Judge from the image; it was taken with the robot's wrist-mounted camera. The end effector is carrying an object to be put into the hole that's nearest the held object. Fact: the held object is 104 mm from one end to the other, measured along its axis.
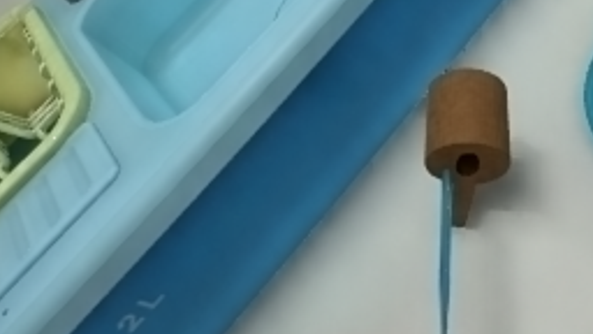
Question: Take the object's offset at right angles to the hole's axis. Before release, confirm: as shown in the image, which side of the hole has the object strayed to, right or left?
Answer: Left
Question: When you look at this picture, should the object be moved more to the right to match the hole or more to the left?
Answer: right
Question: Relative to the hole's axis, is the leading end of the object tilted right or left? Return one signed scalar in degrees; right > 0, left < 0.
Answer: 0
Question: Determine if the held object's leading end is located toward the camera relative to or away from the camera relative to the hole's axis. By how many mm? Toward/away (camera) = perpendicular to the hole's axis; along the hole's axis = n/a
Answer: Away, 1.6 mm
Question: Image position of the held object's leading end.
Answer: (446, 170)
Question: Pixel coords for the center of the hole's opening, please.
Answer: (467, 165)
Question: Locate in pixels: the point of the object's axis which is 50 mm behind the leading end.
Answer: (444, 306)
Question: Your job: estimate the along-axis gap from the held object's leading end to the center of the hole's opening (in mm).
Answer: 1.6 mm
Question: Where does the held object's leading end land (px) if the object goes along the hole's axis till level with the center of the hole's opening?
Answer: (446, 167)
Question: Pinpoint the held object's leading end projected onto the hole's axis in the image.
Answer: (467, 168)
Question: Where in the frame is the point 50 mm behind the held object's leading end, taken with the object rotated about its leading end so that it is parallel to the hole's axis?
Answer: (444, 306)
